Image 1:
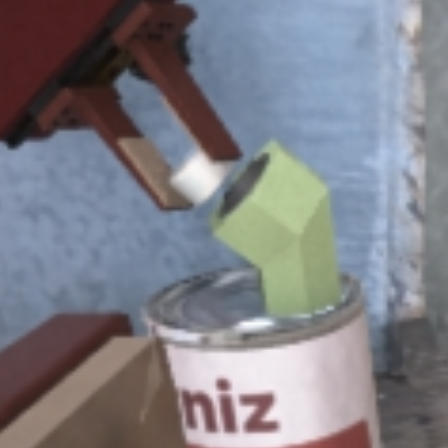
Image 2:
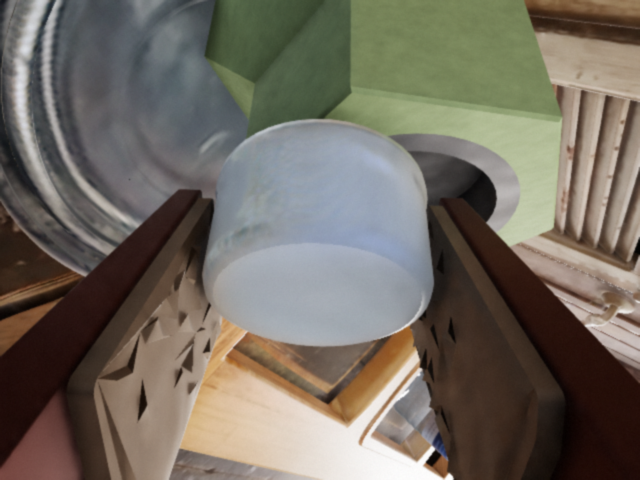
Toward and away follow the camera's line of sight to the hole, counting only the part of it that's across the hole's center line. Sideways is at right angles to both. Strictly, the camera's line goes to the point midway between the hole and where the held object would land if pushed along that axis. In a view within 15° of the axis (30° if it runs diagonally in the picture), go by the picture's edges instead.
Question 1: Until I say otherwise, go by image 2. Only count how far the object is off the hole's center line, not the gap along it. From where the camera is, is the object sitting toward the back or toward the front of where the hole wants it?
front
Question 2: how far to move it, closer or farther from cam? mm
farther, 13.7 mm
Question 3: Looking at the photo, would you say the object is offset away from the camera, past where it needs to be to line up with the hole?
No
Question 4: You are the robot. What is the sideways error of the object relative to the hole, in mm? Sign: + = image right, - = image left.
-13.3 mm
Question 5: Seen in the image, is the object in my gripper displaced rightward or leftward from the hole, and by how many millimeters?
Leftward, 13.3 mm
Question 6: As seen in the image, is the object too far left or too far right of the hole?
Too far left
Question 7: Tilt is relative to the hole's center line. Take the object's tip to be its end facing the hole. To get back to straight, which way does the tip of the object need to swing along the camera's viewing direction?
Toward the camera
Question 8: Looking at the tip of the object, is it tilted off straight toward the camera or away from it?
Away
